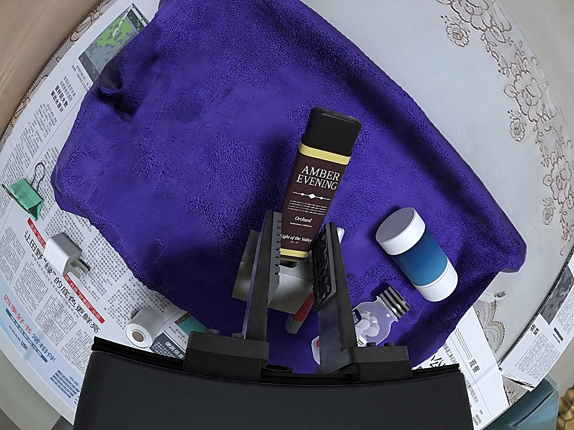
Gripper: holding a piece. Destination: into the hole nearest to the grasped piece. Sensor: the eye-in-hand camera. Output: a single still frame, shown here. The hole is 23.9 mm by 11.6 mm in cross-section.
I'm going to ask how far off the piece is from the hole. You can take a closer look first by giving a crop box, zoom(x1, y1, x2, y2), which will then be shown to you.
zoom(200, 110, 380, 290)
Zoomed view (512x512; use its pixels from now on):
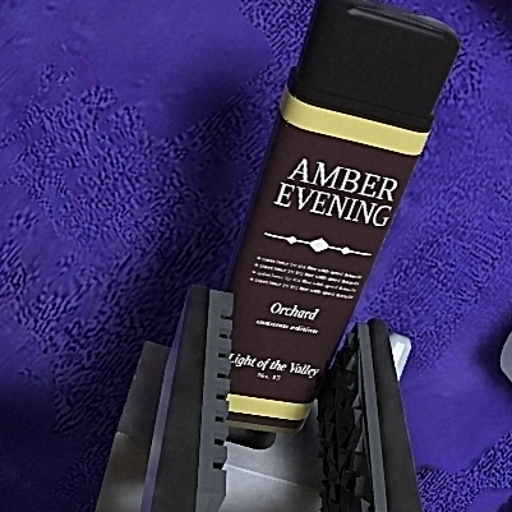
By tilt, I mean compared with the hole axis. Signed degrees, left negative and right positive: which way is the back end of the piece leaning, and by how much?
-3°
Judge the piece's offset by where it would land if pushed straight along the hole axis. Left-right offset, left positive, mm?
-4.5 mm
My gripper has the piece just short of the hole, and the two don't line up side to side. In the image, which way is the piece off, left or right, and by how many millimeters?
Right, 4.5 mm
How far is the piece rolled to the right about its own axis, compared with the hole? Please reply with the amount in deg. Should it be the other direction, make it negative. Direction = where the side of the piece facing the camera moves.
10
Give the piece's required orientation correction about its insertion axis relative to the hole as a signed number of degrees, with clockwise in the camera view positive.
10°
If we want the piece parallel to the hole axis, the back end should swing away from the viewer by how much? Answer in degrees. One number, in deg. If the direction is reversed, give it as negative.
-6
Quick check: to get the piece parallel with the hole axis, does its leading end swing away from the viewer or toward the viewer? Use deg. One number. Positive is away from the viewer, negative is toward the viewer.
6
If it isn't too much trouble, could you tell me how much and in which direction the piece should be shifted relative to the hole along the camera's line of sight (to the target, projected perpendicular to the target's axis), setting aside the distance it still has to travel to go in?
1.8 mm toward the camera
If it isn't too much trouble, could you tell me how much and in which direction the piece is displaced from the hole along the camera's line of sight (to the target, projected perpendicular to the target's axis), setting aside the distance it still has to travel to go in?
1.8 mm away from the camera
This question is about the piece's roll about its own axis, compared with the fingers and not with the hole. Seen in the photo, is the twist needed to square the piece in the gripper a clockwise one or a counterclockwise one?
It's a clockwise twist.
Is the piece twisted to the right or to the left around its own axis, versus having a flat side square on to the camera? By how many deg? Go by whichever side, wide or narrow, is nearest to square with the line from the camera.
right, 18°
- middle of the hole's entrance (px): (219,415)
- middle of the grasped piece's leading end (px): (245,411)
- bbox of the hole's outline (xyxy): [158, 382, 277, 449]
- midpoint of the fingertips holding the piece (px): (272,347)
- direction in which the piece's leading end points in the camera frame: [-0.26, 0.78, 0.57]
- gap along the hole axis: 2.1 mm
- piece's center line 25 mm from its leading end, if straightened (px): (285,325)
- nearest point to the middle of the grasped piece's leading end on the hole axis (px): (221,408)
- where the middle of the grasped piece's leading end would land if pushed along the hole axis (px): (242,418)
